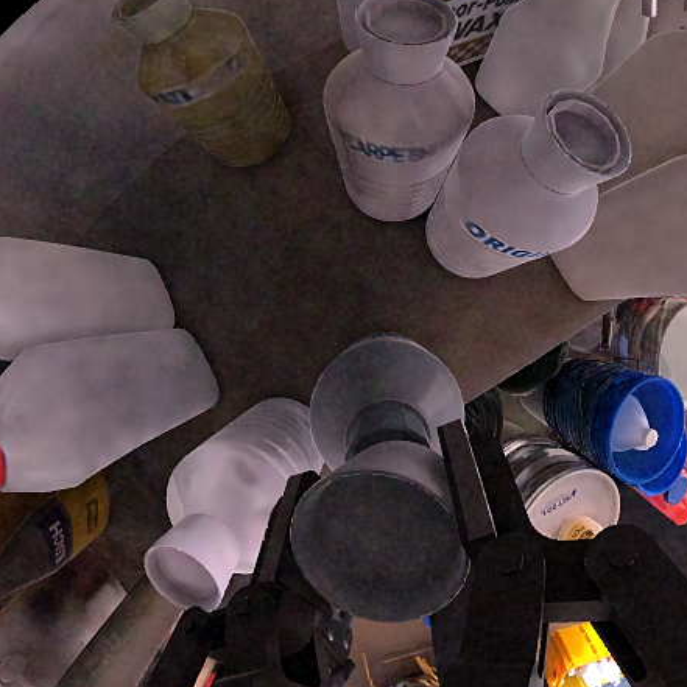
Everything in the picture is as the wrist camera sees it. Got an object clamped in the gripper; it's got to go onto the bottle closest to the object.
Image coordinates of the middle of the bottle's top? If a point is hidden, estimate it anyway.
[390, 468]
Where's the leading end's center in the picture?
[400, 499]
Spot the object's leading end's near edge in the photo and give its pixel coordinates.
[397, 439]
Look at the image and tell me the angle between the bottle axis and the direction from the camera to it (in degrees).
24°
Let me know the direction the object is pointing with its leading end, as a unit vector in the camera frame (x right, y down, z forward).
[0.24, -0.15, 0.96]
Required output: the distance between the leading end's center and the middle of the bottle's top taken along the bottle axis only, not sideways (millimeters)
23 mm
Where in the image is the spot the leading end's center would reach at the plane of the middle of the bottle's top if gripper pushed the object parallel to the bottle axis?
[397, 468]
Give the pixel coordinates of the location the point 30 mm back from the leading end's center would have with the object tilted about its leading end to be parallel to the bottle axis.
[406, 559]
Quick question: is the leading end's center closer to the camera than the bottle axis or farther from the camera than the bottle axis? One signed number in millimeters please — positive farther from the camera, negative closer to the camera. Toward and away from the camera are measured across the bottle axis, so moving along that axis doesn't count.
0
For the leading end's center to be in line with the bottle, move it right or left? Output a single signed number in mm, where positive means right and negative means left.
-3
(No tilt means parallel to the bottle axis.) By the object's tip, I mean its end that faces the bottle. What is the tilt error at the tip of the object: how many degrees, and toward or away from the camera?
6° away from the camera
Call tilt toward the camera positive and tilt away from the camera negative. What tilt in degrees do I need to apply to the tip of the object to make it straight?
+6°
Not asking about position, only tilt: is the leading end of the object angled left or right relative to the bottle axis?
right
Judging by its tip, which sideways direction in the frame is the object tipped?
Right
